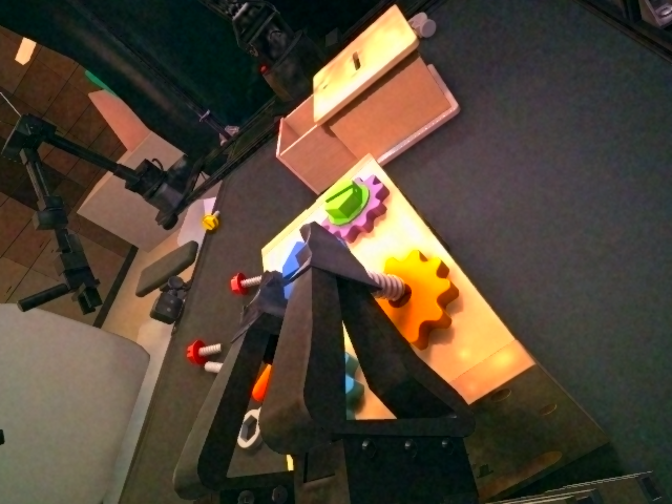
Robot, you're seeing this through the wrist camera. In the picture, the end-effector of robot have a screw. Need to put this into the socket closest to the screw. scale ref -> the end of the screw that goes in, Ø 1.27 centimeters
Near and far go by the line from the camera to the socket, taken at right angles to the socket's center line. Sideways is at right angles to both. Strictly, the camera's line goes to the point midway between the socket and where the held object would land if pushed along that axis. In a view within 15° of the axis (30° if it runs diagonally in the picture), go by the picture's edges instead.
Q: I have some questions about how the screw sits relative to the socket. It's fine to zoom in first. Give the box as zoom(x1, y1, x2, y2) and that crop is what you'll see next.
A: zoom(370, 220, 480, 330)
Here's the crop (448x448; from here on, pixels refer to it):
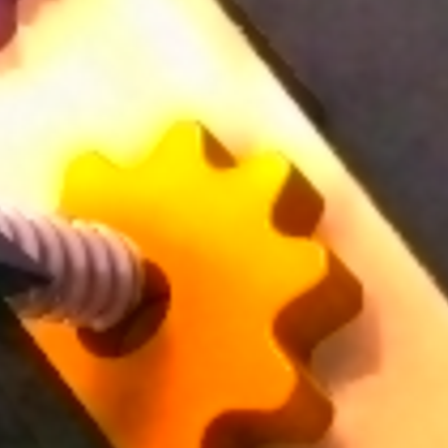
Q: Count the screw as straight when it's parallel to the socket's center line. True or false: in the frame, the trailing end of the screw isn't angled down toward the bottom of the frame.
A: False
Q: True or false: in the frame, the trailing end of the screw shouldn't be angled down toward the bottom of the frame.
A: True
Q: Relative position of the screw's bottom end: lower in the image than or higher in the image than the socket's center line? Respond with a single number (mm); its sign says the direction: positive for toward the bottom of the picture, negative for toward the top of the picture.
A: -2.3
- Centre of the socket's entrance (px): [121, 307]
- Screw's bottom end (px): [112, 274]
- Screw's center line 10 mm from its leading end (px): [57, 265]
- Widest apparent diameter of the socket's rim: 111 px
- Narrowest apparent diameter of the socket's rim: 82 px
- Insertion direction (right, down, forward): [0.63, 0.52, 0.58]
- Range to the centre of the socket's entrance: 19.0 cm
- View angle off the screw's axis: 40°
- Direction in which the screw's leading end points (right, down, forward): [0.75, 0.17, 0.64]
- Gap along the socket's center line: 3.9 mm
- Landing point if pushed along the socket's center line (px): [129, 289]
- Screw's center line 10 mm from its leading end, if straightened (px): [66, 235]
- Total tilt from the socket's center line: 22°
